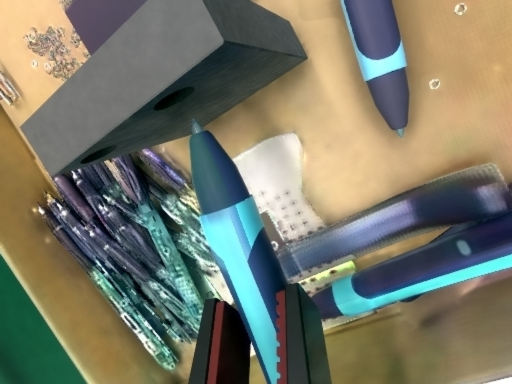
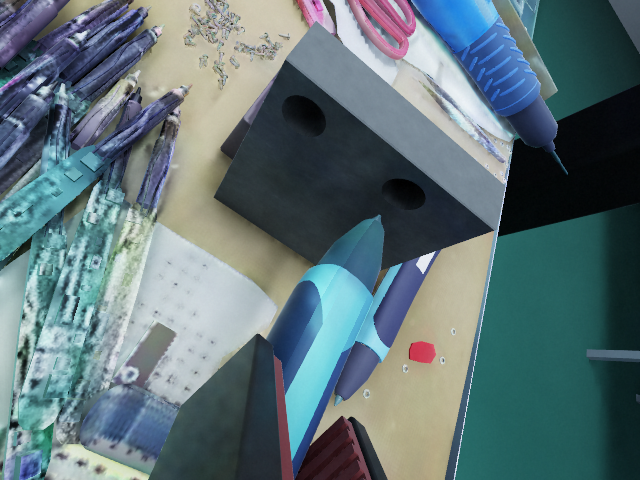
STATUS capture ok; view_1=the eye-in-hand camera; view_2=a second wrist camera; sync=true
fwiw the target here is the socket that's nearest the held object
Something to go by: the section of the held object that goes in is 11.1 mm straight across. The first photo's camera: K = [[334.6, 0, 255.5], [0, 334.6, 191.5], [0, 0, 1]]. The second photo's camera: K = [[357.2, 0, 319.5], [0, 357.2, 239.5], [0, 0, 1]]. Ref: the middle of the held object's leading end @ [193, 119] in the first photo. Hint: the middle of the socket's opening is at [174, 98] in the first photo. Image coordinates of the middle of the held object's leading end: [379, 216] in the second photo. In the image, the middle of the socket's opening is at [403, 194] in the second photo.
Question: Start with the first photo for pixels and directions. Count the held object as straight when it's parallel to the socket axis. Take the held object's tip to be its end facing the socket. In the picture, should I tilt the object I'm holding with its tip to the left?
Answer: Yes

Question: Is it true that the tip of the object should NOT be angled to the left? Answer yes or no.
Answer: no

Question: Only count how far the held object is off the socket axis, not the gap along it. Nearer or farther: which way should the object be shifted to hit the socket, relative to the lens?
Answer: Nearer
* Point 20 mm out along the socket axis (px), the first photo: [205, 154]
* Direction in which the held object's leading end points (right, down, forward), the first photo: [-0.33, -0.94, -0.11]
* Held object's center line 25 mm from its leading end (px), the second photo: [347, 269]
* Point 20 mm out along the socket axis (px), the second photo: [384, 243]
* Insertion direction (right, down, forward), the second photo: [0.40, -0.79, 0.47]
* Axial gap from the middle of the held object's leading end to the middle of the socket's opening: 7.3 mm
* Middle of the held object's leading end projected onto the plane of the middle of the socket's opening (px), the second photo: [386, 200]
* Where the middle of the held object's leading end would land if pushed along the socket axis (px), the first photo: [182, 100]
